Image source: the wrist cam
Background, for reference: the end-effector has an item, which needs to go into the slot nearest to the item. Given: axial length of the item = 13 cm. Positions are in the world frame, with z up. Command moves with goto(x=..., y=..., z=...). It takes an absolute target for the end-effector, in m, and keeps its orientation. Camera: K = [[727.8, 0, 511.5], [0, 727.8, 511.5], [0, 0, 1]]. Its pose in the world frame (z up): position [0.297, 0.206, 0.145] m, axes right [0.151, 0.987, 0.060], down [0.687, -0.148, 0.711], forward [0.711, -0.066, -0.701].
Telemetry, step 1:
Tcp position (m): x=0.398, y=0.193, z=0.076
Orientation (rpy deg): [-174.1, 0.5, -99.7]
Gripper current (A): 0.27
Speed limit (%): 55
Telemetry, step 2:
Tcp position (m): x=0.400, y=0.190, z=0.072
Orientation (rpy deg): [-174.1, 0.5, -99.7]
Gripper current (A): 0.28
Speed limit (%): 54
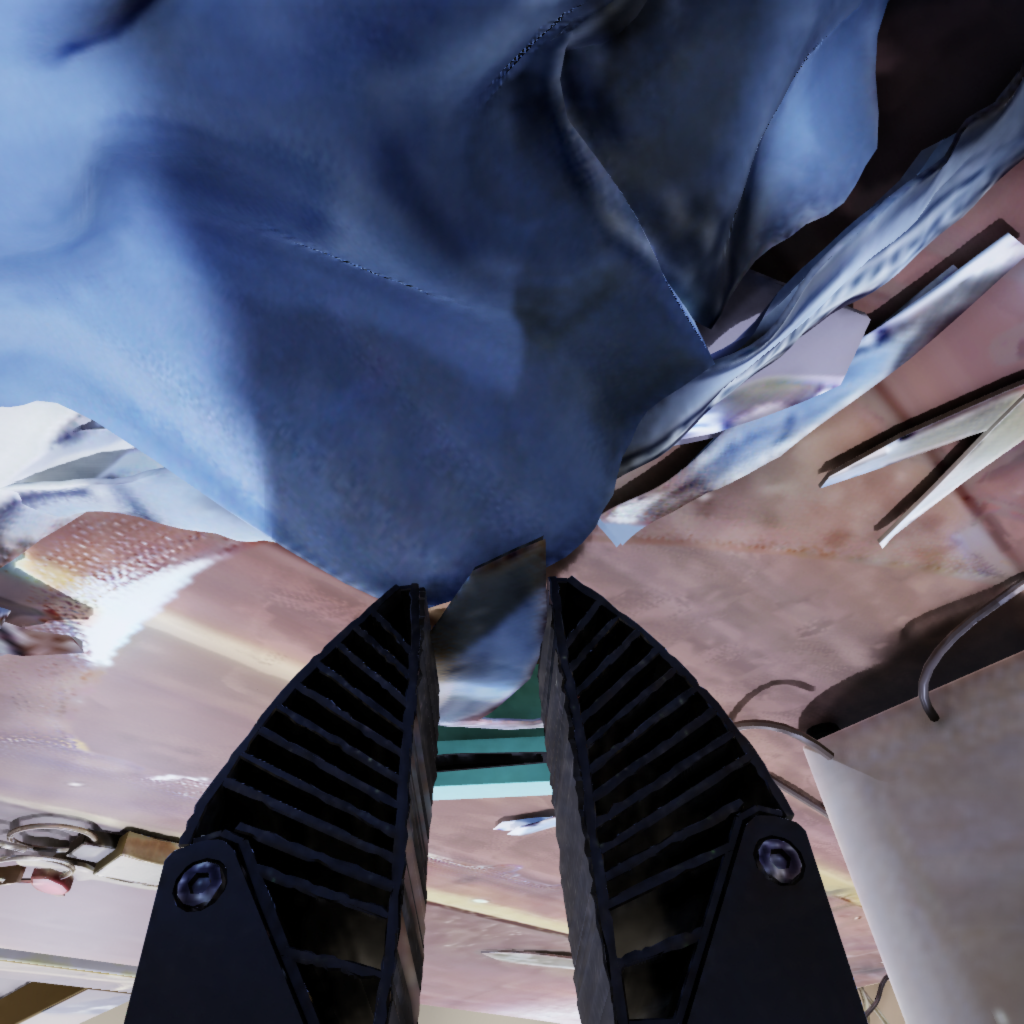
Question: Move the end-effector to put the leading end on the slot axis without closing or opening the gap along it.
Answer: goto(x=0.401, y=0.175, z=0.080)
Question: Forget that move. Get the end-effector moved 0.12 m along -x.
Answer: goto(x=0.280, y=0.190, z=0.072)
